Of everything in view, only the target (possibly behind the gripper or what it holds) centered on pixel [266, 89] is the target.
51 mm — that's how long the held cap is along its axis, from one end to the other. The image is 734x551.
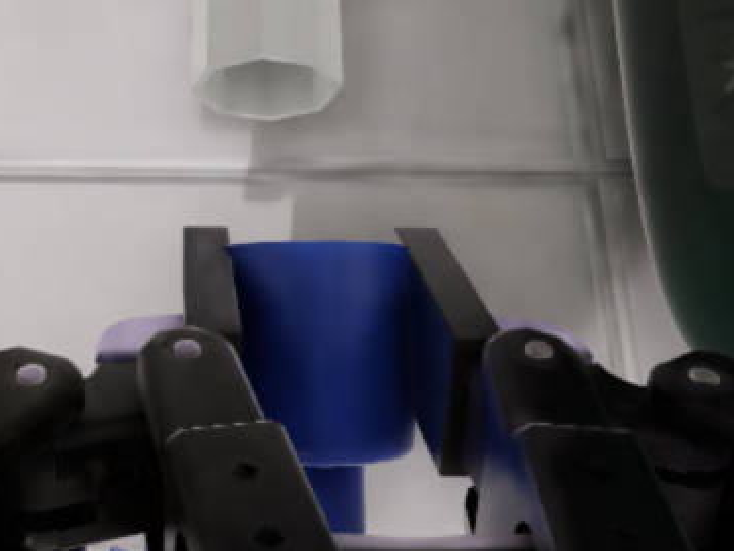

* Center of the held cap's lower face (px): (312,247)
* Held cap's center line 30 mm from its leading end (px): (317,445)
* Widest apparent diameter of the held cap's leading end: 191 px
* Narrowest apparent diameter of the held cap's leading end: 14 px
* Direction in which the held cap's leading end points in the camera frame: [0.00, -0.98, 0.19]
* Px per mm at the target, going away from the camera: 2.6
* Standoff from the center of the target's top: 26.4 mm
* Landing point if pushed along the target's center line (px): (309,96)

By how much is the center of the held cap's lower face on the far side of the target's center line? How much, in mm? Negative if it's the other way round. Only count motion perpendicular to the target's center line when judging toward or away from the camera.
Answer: 2.8

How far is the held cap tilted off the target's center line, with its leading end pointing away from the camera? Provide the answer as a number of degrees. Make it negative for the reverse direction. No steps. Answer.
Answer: -13

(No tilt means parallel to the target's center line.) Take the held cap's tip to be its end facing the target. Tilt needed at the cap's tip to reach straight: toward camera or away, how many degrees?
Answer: Away, 13°

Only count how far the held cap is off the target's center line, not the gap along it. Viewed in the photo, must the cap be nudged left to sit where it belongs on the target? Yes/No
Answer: Yes
